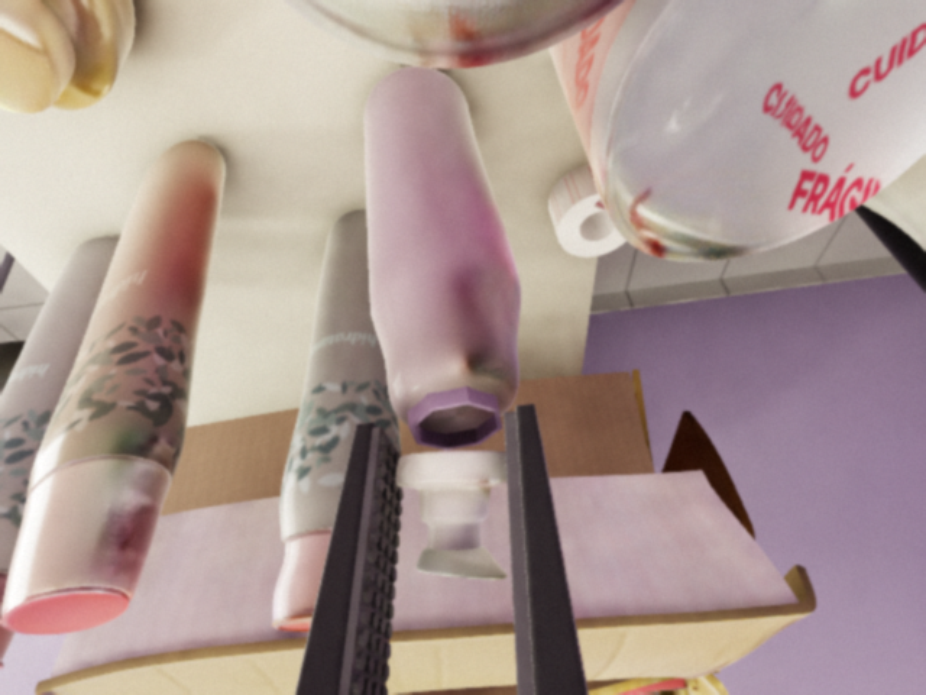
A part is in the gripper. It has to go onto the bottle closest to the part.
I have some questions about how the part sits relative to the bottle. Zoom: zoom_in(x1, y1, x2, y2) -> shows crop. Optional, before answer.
zoom_in(340, 350, 610, 620)
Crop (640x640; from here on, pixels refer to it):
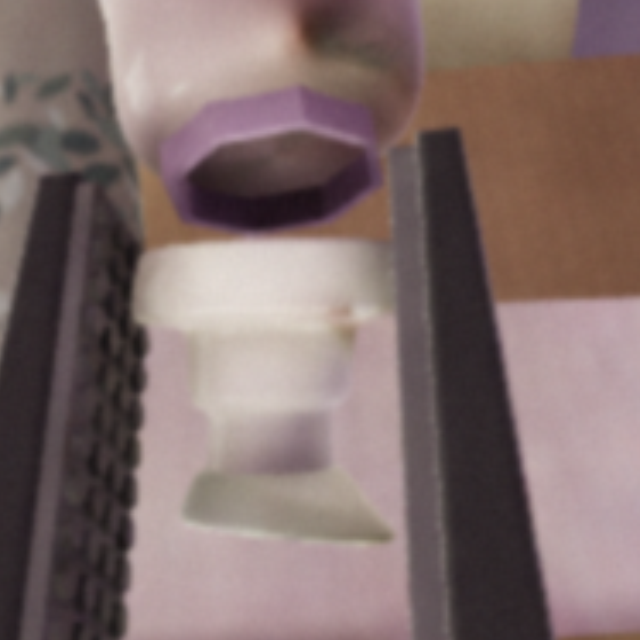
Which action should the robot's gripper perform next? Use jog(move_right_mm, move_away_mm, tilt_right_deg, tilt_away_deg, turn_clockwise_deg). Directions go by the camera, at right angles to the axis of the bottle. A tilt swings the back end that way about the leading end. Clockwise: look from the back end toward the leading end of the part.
jog(0.7, 0.0, 5, -20, 0)
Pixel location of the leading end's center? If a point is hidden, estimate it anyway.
(278, 248)
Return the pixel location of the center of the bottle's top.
(276, 184)
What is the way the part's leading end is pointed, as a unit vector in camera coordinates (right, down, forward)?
[-0.03, -0.96, 0.29]
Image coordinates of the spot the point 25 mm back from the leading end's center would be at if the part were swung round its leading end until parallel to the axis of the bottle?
(304, 477)
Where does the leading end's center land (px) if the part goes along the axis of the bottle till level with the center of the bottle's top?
(270, 185)
